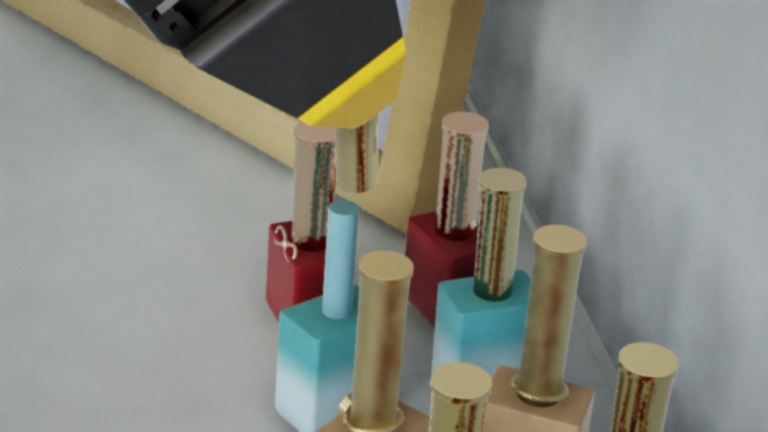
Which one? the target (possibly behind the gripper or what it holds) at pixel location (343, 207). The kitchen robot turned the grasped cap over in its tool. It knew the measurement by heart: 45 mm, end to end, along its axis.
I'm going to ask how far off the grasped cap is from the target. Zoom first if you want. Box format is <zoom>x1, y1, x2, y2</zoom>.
<zoom>270, 100, 410, 240</zoom>
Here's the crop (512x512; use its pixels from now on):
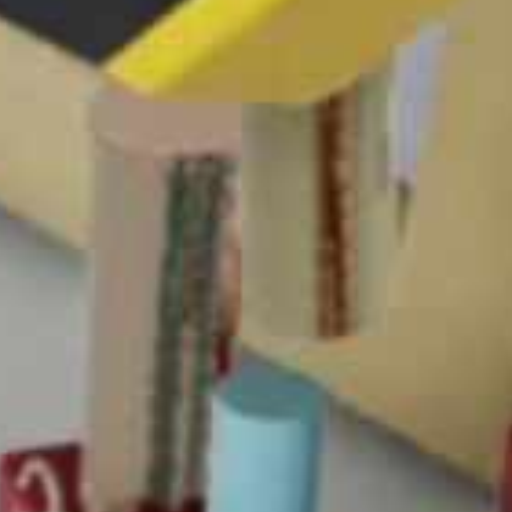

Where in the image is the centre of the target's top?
[270, 392]

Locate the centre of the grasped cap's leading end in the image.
[319, 302]

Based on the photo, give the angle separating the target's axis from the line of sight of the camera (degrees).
60°

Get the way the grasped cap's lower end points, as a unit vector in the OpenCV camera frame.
[0.01, 0.86, 0.51]

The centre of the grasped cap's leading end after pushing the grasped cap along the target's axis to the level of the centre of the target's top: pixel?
[311, 412]

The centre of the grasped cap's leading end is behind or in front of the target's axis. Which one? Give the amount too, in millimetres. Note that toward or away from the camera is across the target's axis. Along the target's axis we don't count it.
In front, 3 mm

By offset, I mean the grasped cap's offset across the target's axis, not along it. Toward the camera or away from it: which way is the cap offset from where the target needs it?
Toward

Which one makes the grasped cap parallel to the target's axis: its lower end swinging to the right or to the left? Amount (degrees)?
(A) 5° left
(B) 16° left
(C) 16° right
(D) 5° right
A

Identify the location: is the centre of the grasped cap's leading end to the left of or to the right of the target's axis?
Right

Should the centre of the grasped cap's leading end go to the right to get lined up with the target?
No

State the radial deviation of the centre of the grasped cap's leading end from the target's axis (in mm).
4 mm
